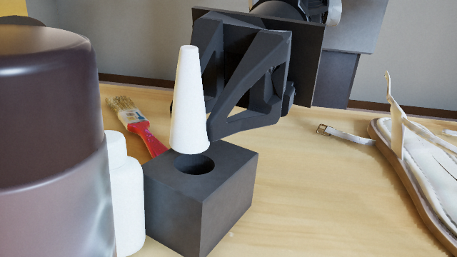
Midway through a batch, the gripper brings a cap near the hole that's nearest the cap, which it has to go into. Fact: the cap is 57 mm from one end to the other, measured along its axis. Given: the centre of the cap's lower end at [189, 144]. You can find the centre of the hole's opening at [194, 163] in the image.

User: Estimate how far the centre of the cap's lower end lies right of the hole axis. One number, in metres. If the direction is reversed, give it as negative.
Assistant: -0.003
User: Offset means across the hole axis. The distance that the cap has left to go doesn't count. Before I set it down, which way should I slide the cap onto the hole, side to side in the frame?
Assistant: Right
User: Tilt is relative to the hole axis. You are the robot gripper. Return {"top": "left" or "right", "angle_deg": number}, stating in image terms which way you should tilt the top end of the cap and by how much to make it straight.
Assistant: {"top": "right", "angle_deg": 2}
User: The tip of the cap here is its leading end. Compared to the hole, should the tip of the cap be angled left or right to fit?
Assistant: Left.
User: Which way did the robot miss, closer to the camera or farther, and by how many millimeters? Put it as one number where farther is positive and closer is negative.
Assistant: +5 mm
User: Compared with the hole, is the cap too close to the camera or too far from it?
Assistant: Too far
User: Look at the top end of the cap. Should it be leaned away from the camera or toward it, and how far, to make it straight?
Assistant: Away from the camera, 4 degrees
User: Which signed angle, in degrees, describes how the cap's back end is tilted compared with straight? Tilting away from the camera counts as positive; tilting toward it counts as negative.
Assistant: -4°
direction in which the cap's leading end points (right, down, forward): [-0.06, 0.87, 0.49]
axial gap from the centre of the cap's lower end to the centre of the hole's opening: 0.010 m
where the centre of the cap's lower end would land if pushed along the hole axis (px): [189, 158]
